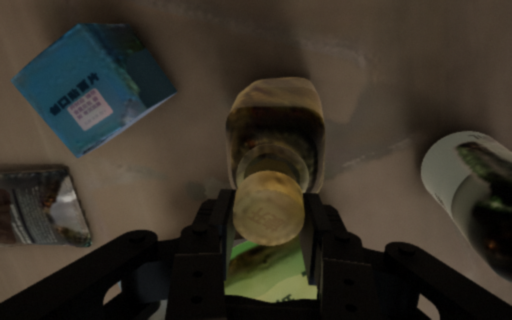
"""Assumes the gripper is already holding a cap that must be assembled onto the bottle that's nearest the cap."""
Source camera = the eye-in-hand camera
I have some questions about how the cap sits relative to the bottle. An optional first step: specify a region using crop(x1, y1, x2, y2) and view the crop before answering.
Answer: crop(200, 130, 320, 250)
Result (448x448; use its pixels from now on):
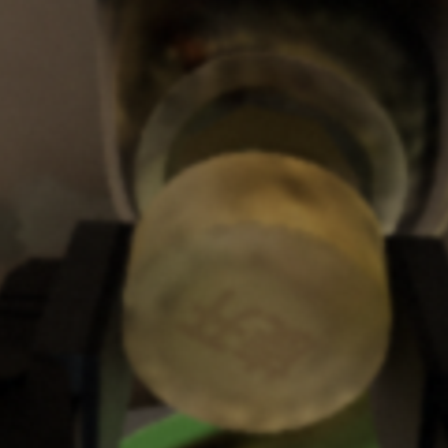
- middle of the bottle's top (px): (259, 229)

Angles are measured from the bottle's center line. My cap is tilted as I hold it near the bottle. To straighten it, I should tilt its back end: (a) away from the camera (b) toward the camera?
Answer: b

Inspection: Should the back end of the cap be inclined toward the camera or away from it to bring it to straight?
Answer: The back end should be inclined 6° toward the camera.
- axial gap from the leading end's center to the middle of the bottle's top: 0.007 m
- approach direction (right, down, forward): [0.10, -0.36, 0.93]
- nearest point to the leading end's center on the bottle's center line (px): (255, 254)
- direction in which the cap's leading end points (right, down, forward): [0.01, -0.47, 0.88]
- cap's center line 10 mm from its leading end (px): (259, 307)
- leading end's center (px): (257, 256)

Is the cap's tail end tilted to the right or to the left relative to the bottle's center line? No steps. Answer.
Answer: right

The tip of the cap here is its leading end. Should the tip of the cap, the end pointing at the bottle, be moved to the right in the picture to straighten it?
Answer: Yes
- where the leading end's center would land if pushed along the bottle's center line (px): (261, 232)
